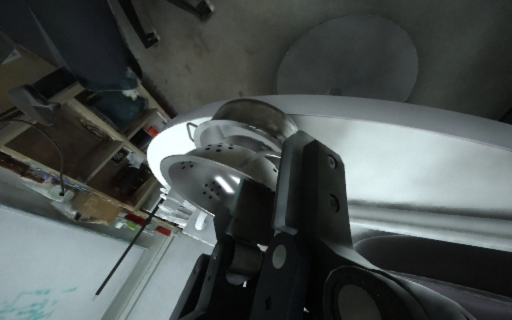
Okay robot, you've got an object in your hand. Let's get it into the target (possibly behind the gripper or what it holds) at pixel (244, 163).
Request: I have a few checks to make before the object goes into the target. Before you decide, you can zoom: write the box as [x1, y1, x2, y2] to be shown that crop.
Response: [120, 0, 380, 260]
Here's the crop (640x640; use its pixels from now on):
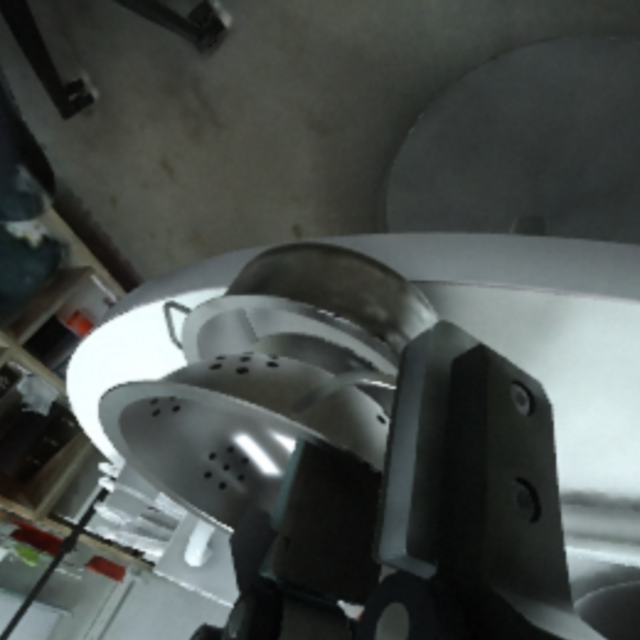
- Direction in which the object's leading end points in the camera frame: [0.35, -0.75, 0.56]
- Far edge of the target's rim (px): [287, 445]
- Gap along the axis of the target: 4.8 mm
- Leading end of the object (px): [322, 397]
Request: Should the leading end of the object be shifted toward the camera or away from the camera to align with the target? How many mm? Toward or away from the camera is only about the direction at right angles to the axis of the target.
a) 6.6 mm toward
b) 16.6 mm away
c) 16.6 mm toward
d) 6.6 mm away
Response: b
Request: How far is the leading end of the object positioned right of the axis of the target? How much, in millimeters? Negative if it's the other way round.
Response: 4.4
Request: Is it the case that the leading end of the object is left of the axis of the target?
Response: No
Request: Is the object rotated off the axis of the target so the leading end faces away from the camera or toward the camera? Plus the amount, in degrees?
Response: Away, 3.5°
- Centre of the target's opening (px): [306, 402]
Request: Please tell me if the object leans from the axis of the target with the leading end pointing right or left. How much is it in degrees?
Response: Right, 1.3°
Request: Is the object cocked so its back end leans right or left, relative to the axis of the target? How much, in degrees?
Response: Left, 1.3°
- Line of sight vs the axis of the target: 61.9°
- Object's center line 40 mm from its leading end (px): [268, 507]
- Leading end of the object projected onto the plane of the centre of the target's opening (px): [327, 386]
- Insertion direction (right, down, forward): [0.35, -0.79, 0.51]
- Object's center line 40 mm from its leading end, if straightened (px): [270, 511]
